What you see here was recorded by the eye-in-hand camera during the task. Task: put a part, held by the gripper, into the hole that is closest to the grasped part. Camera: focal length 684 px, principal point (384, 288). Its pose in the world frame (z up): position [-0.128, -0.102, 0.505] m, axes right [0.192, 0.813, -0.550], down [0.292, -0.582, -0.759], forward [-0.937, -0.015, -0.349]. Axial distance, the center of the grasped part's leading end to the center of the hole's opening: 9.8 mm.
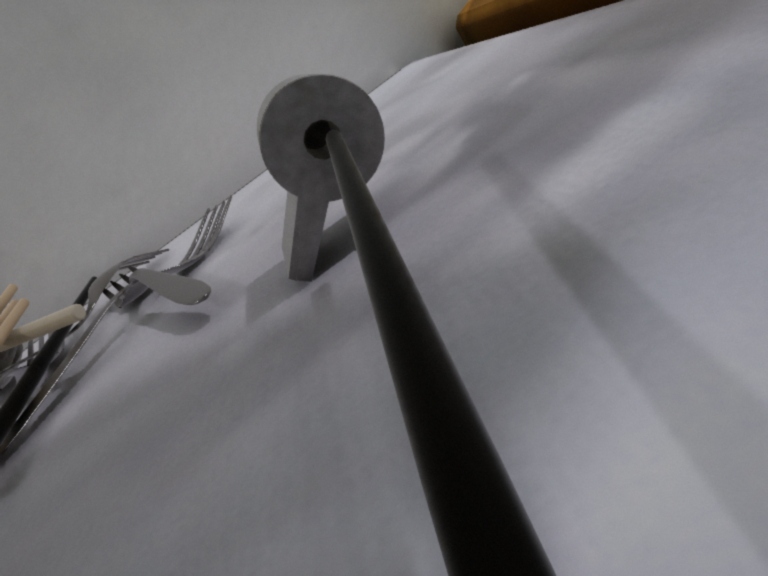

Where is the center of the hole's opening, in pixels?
(323, 139)
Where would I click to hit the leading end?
(333, 137)
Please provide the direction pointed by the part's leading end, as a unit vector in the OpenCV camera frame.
[-0.14, -0.40, 0.90]
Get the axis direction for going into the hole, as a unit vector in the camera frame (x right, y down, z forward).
[-0.19, -0.29, 0.94]
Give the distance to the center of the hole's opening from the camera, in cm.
19.8 cm
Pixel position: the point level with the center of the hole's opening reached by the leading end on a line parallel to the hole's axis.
(329, 134)
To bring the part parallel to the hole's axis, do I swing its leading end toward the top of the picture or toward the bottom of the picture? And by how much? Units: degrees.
Down, 7°
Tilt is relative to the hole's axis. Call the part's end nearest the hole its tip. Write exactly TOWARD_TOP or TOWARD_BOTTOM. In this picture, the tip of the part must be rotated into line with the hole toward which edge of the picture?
TOWARD_BOTTOM
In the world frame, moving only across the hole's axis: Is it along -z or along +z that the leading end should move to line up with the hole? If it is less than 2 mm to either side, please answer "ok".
ok
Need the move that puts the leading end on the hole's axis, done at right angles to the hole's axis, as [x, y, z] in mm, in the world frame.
[0.0, -2.3, -0.2]
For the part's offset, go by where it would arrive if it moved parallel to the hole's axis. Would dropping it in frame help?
Yes
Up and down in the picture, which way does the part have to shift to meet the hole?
Down
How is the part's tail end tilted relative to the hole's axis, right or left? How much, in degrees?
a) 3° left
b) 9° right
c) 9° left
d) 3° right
a
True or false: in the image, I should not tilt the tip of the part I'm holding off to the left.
False
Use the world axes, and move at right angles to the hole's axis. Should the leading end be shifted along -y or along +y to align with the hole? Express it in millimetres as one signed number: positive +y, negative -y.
-2.3
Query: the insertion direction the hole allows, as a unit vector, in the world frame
[-1.00, 0.00, 0.00]
